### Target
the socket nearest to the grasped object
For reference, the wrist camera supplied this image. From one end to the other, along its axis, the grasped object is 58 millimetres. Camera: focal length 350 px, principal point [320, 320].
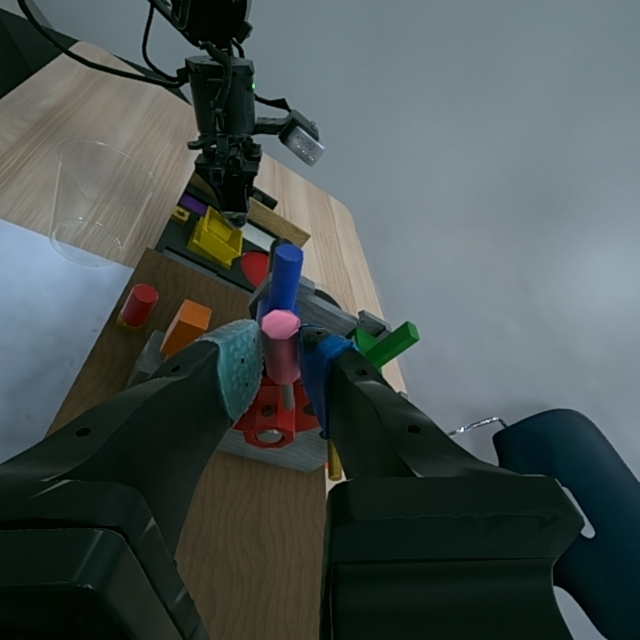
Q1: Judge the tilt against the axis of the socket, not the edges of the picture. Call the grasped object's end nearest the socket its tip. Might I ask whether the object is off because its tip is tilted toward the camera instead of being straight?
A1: No
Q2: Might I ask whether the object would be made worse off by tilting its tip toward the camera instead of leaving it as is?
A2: No
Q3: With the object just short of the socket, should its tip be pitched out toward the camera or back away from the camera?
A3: Out toward the camera
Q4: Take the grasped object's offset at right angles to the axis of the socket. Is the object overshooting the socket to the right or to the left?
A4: right
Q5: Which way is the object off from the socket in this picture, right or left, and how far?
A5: Right, 9.2 mm
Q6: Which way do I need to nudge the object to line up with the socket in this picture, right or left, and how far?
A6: Left, 9.2 mm
